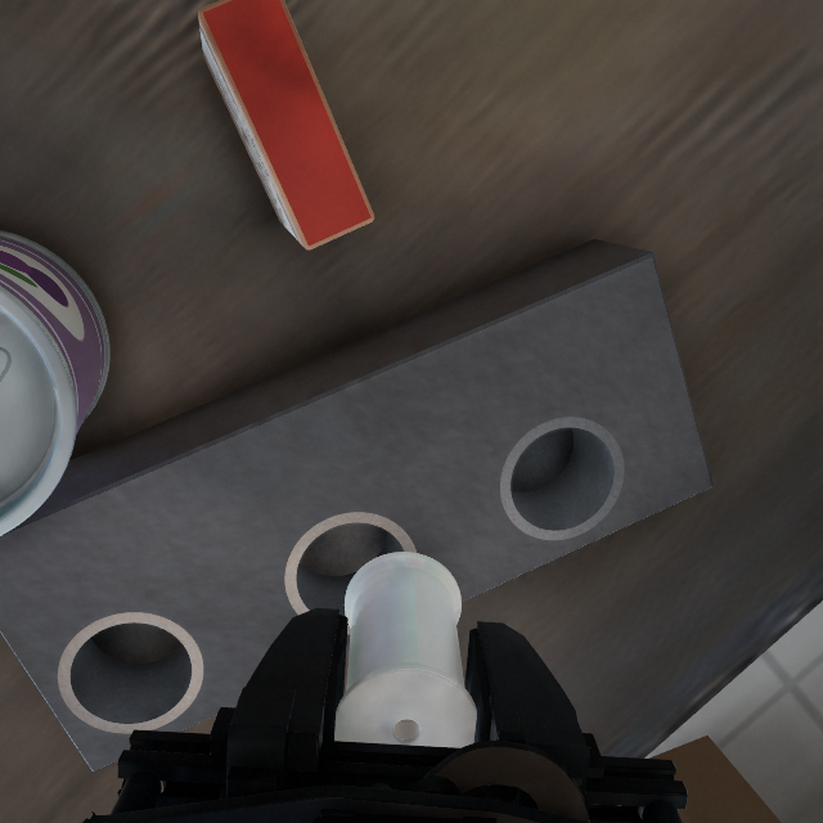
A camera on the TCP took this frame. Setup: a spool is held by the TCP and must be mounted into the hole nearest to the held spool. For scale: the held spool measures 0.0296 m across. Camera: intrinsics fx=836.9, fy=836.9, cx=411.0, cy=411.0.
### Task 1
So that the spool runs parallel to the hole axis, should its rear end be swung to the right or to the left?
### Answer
Right
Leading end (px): [403, 603]
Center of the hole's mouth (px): [353, 574]
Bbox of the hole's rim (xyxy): [296, 523, 408, 624]
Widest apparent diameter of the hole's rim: 114 px
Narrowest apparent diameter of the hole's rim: 99 px
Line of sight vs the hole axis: 29.2°
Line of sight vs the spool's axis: 31.6°
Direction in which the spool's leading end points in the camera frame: [-0.03, -0.32, 0.95]
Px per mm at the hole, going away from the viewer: 3.2
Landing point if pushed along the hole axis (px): [388, 569]
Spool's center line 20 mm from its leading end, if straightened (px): [420, 646]
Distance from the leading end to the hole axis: 10 mm
